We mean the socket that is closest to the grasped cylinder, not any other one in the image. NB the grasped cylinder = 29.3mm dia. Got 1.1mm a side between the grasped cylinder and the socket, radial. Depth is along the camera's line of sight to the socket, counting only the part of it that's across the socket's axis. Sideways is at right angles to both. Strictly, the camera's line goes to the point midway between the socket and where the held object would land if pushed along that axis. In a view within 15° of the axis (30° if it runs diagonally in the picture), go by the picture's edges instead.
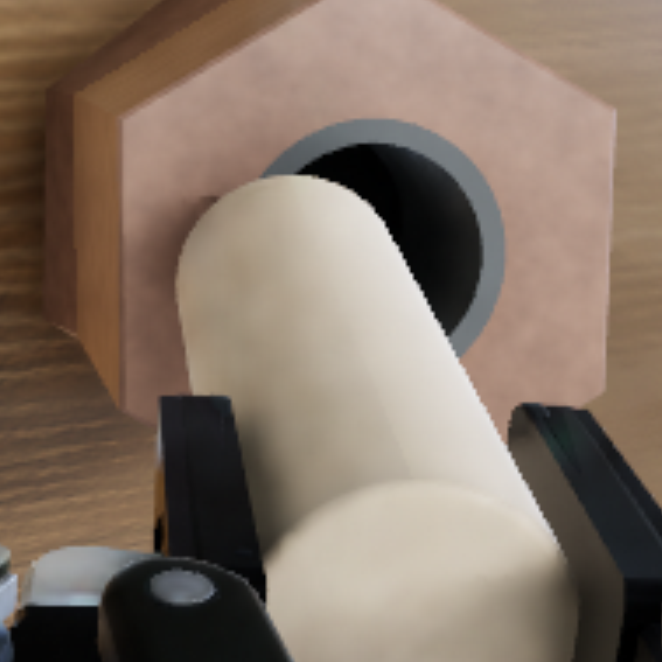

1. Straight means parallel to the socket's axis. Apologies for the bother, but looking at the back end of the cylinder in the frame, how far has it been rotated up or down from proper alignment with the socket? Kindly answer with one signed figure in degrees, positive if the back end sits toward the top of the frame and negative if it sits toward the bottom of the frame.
-12°
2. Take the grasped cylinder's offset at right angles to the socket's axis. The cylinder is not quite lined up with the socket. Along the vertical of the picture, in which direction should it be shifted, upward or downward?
Upward
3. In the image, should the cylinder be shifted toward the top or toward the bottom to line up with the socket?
Toward the top
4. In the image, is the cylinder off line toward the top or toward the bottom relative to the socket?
Toward the bottom
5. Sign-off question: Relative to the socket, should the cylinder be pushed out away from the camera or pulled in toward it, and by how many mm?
Out away from the camera, 9.7 mm
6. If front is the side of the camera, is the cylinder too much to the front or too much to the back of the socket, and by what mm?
Too much to the front, 9.7 mm.
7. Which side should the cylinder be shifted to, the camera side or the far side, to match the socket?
The far side, 9.7 mm.
